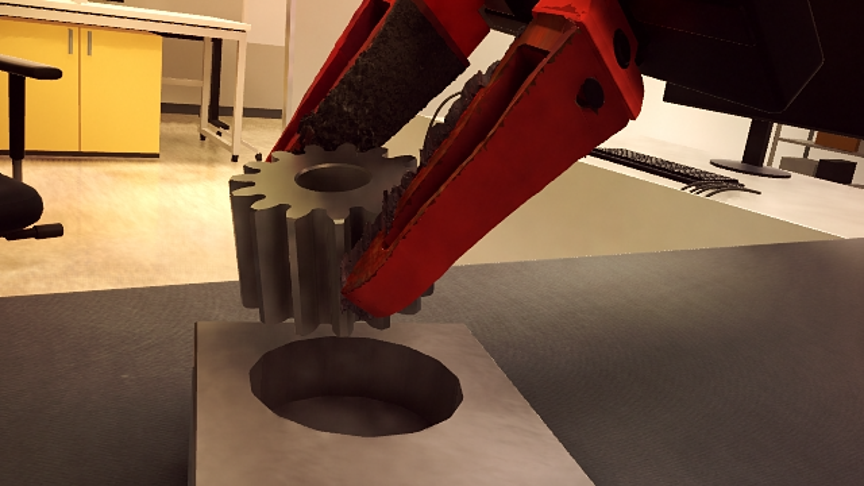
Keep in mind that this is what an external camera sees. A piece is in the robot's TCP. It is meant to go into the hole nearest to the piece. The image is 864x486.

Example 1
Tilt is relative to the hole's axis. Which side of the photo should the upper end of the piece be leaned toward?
The right.
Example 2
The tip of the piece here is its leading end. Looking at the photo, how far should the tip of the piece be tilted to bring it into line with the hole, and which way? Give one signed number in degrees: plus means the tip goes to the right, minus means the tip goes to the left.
-6.9°
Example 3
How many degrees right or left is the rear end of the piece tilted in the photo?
6.9° left.
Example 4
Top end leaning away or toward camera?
toward
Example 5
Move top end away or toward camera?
away
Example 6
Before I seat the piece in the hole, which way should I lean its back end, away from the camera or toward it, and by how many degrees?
Away from the camera, by 10.5 degrees.
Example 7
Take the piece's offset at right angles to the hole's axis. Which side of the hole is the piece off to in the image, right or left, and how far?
Left, 6 mm
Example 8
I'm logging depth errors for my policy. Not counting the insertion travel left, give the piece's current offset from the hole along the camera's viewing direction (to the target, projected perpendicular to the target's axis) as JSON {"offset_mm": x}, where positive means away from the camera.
{"offset_mm": 18}
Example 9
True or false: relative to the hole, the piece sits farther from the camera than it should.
True
